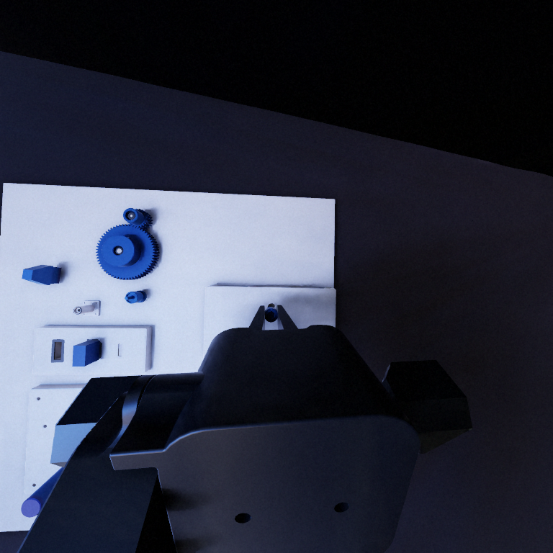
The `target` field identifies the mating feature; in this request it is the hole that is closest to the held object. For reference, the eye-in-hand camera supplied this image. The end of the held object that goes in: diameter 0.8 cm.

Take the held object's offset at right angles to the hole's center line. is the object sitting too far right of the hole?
no

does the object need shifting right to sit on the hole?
yes
